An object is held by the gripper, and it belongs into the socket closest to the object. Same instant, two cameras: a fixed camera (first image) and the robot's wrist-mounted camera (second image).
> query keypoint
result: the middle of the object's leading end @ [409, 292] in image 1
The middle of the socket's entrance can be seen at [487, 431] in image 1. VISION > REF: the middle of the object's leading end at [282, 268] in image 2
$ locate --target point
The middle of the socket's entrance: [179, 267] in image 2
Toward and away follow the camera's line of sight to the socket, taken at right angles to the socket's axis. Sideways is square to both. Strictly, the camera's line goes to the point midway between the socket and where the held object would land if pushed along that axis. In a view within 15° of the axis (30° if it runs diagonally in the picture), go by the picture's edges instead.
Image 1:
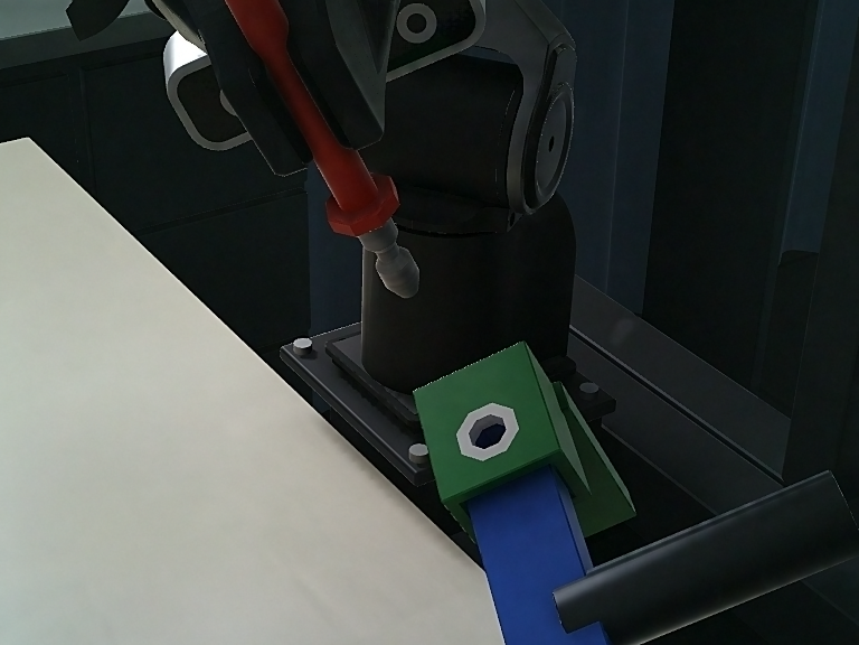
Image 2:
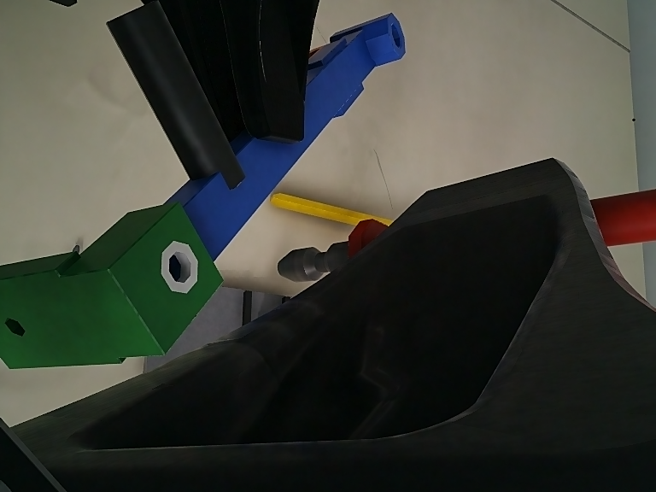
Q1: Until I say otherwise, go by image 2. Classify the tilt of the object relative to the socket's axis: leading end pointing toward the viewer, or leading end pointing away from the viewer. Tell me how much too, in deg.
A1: 6 degrees away

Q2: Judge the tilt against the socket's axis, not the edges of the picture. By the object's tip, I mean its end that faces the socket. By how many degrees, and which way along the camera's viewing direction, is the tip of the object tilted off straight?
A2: 6° away from the camera
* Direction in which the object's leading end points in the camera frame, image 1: [0.36, 0.66, 0.66]
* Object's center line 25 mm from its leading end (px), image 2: [400, 251]
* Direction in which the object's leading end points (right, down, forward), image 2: [-0.80, 0.13, 0.59]
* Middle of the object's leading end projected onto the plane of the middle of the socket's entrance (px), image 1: [483, 397]

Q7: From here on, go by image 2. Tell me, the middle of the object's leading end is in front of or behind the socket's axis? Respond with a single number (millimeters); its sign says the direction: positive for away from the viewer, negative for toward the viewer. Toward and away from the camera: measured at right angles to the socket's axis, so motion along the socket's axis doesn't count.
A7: -7.0
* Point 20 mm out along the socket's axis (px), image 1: [441, 367]

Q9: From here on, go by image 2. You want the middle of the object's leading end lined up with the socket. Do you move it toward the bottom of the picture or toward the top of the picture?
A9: Up

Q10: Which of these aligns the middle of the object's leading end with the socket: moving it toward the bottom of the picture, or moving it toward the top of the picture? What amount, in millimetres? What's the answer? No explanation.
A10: 3.0 mm up

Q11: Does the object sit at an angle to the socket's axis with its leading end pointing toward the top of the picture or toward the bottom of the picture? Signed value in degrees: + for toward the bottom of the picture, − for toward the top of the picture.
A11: 1

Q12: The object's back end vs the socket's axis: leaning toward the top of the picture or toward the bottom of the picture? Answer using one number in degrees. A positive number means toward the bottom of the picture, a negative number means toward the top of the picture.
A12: -1
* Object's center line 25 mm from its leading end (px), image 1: [349, 180]
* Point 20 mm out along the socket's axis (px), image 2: [252, 256]
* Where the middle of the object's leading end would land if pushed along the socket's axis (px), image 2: [158, 284]
